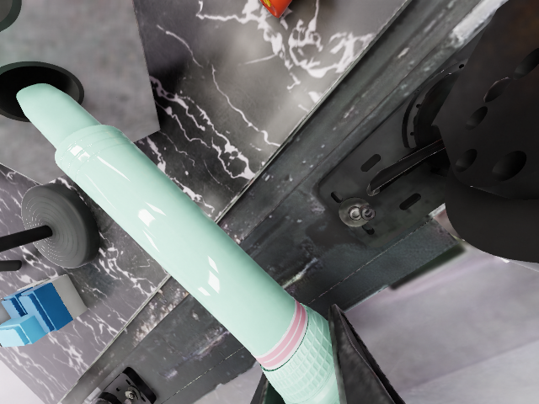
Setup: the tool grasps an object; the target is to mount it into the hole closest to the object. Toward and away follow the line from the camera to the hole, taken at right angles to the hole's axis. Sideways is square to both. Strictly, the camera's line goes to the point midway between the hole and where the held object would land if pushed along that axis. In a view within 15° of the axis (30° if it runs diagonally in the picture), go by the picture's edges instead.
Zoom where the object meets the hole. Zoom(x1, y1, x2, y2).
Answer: zoom(0, 0, 320, 320)
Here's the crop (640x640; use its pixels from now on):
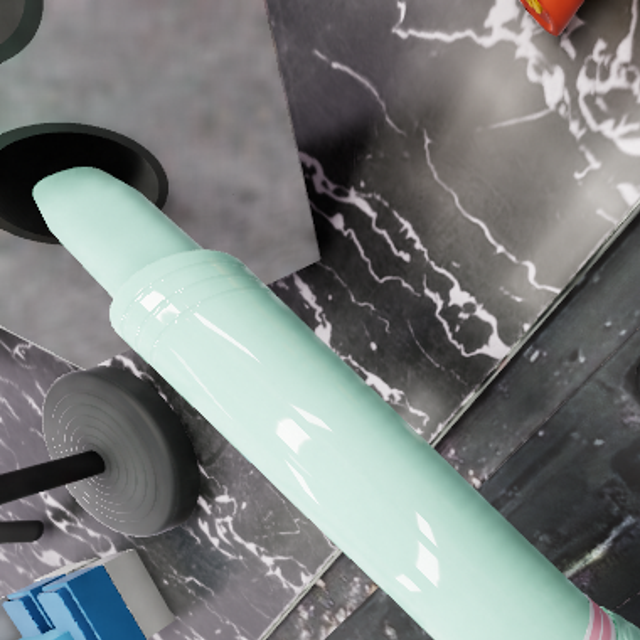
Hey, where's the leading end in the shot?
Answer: (76, 191)
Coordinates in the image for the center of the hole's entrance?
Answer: (81, 190)
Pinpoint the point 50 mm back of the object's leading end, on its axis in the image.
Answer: (227, 338)
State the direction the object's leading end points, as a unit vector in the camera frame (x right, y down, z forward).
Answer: [-0.70, -0.71, -0.07]
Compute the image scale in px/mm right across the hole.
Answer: 4.7
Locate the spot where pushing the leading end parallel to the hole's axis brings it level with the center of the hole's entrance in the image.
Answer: (59, 172)
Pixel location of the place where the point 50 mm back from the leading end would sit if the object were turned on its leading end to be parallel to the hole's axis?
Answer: (211, 347)
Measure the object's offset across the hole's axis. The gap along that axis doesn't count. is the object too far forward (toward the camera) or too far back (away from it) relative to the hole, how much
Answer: too far forward, 6.8 mm
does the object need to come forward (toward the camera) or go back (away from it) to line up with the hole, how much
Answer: back, 6.8 mm
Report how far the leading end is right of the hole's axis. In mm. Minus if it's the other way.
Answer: -1.0
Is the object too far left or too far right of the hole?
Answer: left
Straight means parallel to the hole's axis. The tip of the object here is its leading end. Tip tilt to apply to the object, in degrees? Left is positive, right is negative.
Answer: -5°
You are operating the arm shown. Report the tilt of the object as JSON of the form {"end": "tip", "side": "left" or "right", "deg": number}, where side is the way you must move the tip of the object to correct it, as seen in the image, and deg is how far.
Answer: {"end": "tip", "side": "right", "deg": 5}
